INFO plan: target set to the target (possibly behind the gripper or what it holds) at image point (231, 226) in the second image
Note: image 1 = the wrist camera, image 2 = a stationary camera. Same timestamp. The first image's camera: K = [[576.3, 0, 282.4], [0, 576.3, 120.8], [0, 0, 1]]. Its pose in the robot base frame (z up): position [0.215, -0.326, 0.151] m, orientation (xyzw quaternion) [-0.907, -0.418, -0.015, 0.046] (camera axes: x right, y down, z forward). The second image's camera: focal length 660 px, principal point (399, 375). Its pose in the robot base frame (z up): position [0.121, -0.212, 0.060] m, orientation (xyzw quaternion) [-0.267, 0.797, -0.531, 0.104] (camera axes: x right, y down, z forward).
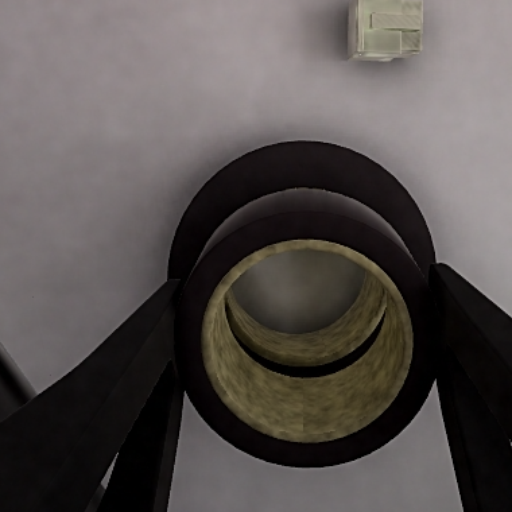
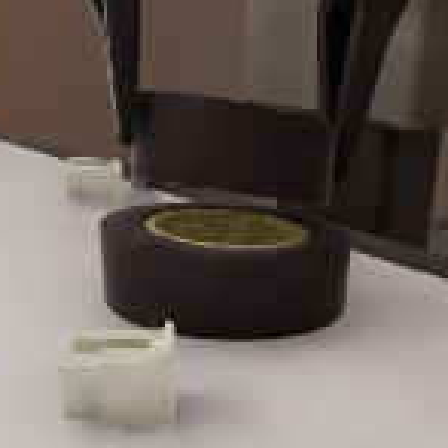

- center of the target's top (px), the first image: (304, 276)
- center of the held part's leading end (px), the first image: (305, 299)
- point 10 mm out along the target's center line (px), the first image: (309, 286)
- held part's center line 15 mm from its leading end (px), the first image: (306, 333)
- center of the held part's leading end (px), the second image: (233, 192)
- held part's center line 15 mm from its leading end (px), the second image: (239, 130)
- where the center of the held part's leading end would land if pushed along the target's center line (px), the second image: (233, 223)
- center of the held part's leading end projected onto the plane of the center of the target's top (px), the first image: (301, 291)
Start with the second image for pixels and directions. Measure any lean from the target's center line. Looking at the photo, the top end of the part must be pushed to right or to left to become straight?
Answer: left
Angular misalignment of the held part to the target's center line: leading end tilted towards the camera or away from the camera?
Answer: towards
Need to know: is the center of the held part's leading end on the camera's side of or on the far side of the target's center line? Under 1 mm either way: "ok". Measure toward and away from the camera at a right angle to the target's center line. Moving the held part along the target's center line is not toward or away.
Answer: far side
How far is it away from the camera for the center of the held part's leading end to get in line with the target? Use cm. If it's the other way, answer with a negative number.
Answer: -0.3
